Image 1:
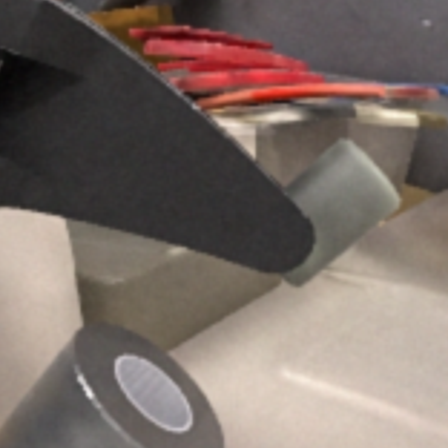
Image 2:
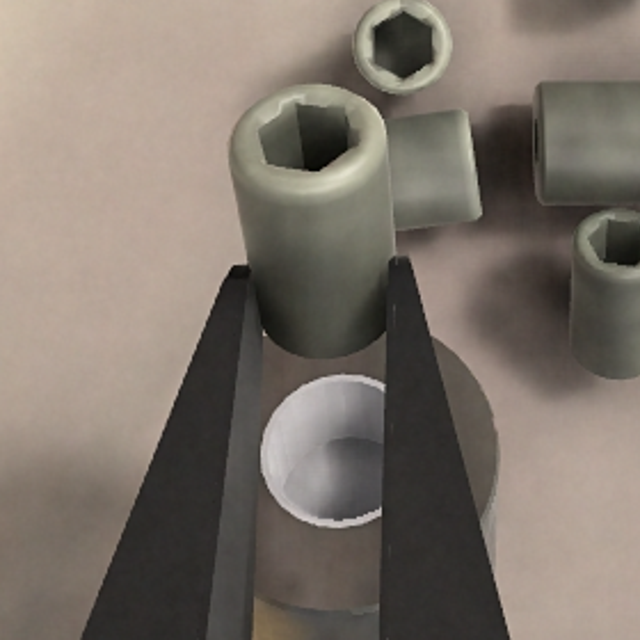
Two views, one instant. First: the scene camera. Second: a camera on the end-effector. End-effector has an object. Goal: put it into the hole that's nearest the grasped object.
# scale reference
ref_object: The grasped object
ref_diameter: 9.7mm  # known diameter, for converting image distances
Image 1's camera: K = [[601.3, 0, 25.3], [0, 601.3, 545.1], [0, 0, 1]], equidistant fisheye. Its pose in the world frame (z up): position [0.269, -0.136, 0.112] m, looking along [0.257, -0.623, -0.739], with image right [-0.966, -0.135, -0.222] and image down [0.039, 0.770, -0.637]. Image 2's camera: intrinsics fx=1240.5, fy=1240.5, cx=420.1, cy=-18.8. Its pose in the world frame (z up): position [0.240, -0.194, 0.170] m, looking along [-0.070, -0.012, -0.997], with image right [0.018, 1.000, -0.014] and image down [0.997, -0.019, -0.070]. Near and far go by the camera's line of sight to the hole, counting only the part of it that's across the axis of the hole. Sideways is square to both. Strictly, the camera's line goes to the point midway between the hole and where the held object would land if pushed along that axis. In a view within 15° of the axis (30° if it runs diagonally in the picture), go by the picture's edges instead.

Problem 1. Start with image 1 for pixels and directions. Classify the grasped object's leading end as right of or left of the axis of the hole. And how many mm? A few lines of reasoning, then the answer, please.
Leading end at (268, 258), hole at (154, 392)
Gap along the axis ≈ 24.2 mm
Pushed straight in, it lands at (141, 387)
Its miss has a component of 12.3 px left
Scale that way ≈ 7.53 px/mm
Offset = 12.3 / 7.53 = 1.6 mm
Answer: 1.6 mm left
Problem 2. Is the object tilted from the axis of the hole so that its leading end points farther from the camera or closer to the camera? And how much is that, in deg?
3 degrees closer
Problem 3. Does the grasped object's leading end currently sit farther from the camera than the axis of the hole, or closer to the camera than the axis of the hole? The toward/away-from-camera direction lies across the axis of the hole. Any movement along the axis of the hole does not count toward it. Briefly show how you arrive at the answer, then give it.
Image 1: leading end at (268, 258), hole at (154, 392)
Image 2: leading end at (329, 305), hole at (341, 447)
Let g be the gap along the axis, d the offset away from image 1's camera, and s the offset to the right in image 1
s ≈ -1.6 mm
In image 1 it looks 21.0 mm out along the axis: 0.9 g + 0.44 d = 21.0
In image 2 it looks 0.5 mm across the axis (right is positive): -0.83 d + 0.56 s = 0.5
Solving: g = 24.2 mm, d = -1.7 mm
Answer: Closer
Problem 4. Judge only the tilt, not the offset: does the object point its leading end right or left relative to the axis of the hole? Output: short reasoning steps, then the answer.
Leading end at (268, 258)
10 mm back along its center line: (332, 204)
If it were straight, that would be at (327, 199)
The difference has a component of 6.8 px right
At about 9.19 px/mm, that's 6.8 / 9.19 = 0.7 mm
Its rear end leans asin(0.7 / 10) = 4° that way, so its leading end points left
Answer: Left
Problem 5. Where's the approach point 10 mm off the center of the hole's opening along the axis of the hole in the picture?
(203, 343)
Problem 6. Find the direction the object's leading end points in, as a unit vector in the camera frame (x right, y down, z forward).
[-0.59, 0.46, 0.67]
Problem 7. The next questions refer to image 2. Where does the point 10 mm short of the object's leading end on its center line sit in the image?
(315, 205)
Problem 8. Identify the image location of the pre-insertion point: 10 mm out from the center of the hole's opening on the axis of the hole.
(332, 384)
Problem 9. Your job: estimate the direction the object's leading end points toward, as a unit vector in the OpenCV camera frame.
[0.04, 0.80, 0.60]
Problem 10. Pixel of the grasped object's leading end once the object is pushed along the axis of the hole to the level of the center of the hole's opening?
(350, 472)
